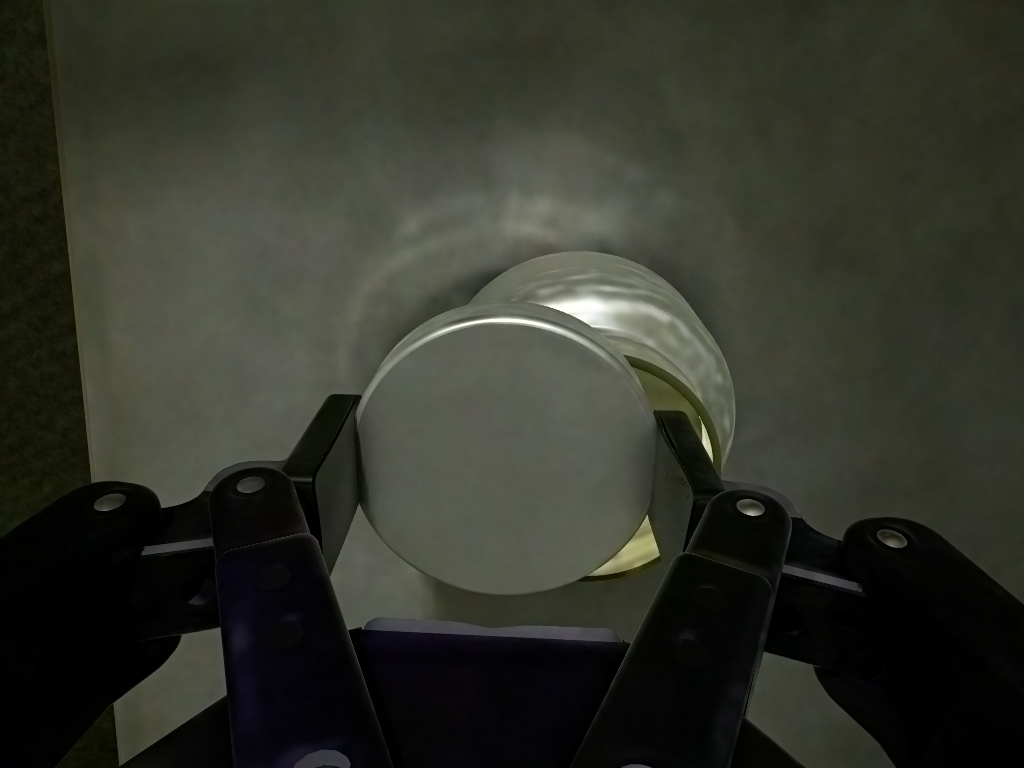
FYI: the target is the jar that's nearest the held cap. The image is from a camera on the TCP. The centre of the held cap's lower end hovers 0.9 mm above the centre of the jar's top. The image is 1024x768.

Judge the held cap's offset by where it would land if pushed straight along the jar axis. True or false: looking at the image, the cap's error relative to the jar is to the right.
False

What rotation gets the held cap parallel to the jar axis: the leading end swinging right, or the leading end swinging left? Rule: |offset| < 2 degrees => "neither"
neither

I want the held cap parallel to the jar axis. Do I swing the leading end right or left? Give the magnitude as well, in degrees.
0 degrees

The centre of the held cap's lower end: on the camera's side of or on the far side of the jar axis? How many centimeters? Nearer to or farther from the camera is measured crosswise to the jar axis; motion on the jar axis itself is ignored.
Camera's side, 1.05 cm

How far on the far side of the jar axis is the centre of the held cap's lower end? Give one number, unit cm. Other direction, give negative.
-1.05

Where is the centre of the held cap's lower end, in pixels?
(506, 441)

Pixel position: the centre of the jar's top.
(590, 476)

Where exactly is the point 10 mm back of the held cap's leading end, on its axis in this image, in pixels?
(504, 462)

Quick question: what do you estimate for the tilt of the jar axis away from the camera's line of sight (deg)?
30 degrees

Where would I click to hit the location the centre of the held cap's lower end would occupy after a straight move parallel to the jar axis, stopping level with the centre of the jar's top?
(506, 439)

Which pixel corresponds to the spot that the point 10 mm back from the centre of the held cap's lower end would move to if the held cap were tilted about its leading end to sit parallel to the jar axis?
(504, 462)
